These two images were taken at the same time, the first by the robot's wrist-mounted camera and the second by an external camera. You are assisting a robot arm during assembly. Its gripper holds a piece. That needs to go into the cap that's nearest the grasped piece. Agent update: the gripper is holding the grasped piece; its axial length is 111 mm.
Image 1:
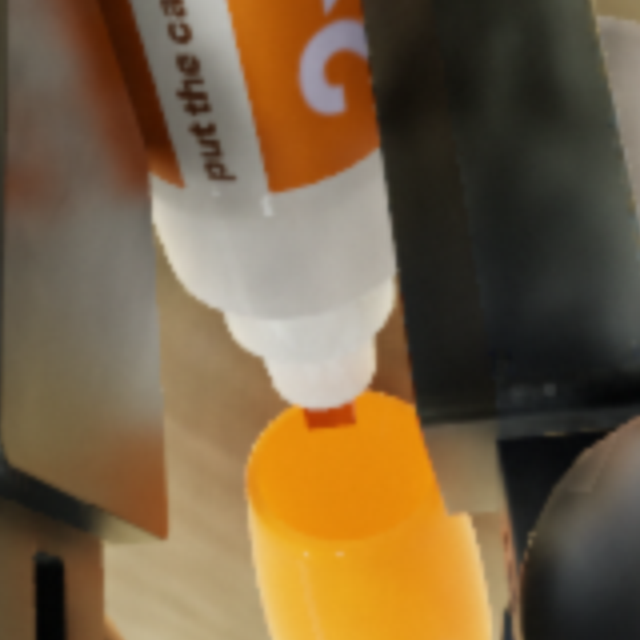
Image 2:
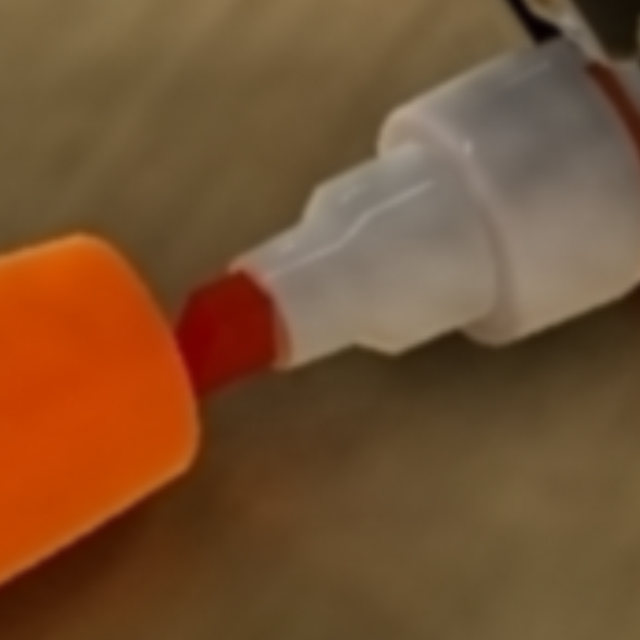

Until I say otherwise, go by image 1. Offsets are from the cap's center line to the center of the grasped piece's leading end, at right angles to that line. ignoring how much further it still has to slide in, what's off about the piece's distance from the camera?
it's too far
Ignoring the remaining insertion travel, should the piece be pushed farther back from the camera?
No.
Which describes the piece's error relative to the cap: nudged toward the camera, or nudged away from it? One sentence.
It's nudged away from the camera.
